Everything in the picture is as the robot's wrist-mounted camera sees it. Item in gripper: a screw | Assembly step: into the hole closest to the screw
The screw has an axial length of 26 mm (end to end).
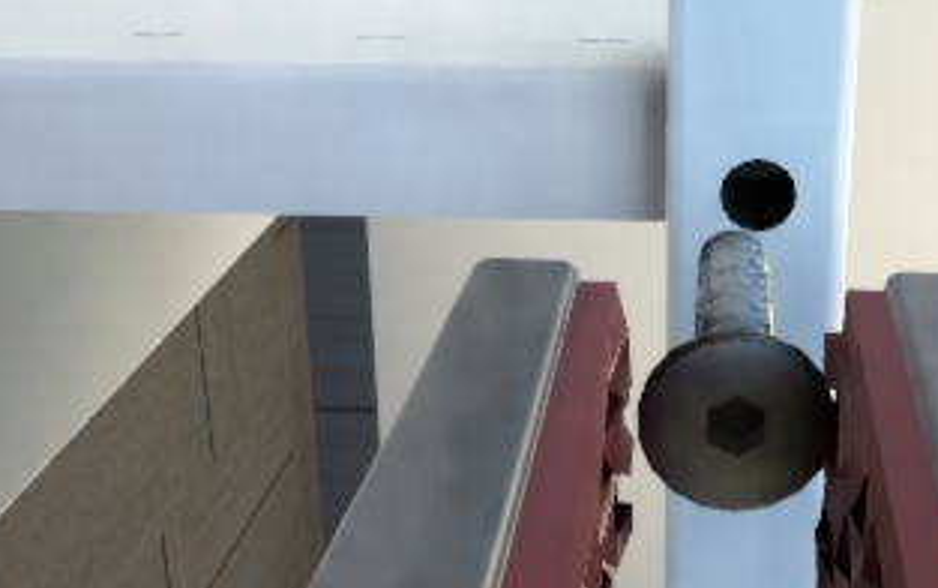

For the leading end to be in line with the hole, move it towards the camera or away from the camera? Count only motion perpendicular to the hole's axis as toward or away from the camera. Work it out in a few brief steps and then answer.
Leading end at [733, 259], hole at [758, 195]
Gap along the axis ≈ 20.0 mm
Pushed straight in, it lands at [734, 163]
Its miss has a component of 32.6 px towards the camera
Scale that way ≈ 11.32 px/mm
Offset = 32.6 / 11.32 = 2.9 mm
=> away

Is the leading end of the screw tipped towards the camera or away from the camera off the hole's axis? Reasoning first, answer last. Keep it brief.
If it were straight, the screw would be seen about 24° from end-on
It's seen about 19° from end-on
Its back end leans 24 - 19 = 5° towards the camera, so its leading end points away from the camera
=> away

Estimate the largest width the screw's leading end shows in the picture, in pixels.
68 px

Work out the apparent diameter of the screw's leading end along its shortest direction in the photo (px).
65 px

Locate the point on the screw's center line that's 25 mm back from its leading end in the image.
[736, 419]

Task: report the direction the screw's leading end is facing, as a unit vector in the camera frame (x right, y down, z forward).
[0.02, -0.33, 0.94]

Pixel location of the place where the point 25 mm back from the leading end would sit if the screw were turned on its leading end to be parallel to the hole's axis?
[729, 449]

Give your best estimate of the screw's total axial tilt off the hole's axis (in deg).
4°
